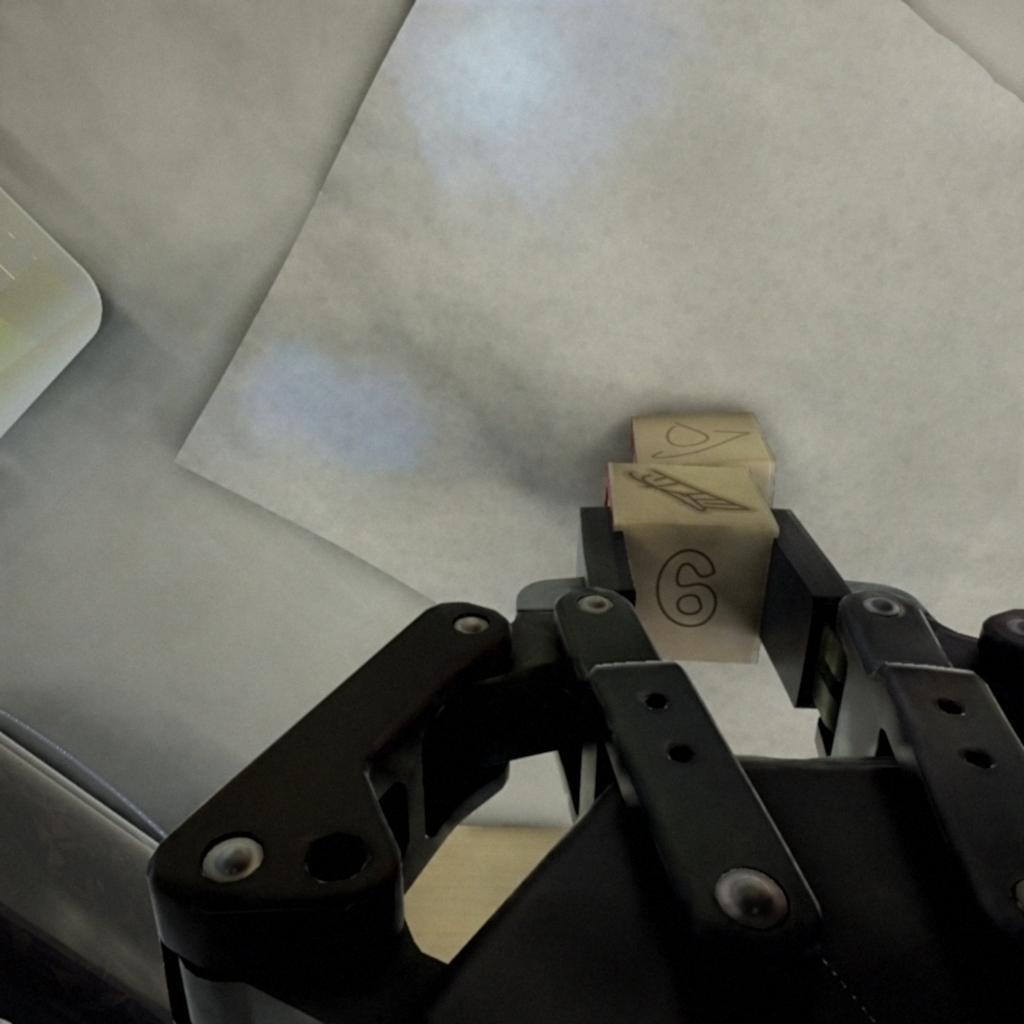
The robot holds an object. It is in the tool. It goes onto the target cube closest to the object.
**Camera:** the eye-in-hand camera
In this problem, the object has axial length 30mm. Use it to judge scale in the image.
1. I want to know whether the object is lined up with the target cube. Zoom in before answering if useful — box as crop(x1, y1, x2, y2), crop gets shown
crop(490, 300, 870, 680)
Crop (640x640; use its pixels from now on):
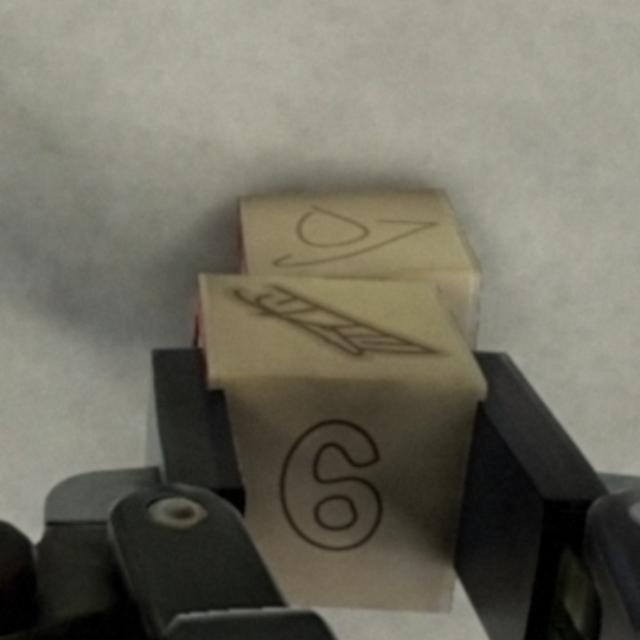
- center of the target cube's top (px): [359, 375]
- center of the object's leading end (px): [304, 382]
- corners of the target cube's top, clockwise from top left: [247, 277], [483, 271], [466, 468], [247, 471]
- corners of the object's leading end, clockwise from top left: [197, 271], [435, 281], [405, 487], [183, 476]
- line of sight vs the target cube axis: 30 degrees
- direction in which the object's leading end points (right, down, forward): [0.06, -0.42, 0.91]
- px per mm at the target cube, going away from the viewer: 6.5
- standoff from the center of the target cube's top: 6 mm
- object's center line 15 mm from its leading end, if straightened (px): [315, 443]
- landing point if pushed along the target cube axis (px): [300, 361]

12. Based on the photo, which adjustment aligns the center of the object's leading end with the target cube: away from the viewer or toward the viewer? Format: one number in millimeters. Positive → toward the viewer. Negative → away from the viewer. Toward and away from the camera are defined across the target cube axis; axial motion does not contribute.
-4

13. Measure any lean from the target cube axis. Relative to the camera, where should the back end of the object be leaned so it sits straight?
Away from the camera

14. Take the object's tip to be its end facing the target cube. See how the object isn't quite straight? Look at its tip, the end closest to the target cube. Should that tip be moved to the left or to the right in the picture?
Right

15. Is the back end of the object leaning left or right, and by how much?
Right, 2°

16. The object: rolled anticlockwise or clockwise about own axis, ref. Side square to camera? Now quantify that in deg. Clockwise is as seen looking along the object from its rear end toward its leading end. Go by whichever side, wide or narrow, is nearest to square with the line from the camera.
18 degrees clockwise

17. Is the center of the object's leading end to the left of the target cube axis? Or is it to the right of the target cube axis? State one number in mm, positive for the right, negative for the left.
-7

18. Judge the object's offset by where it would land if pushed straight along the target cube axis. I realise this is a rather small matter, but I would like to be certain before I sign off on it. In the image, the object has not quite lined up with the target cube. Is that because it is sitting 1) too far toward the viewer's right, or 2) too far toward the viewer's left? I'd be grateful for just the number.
2

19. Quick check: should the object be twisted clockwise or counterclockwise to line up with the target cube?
counterclockwise

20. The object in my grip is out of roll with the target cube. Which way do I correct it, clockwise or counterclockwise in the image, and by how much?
Counterclockwise, by 5°.
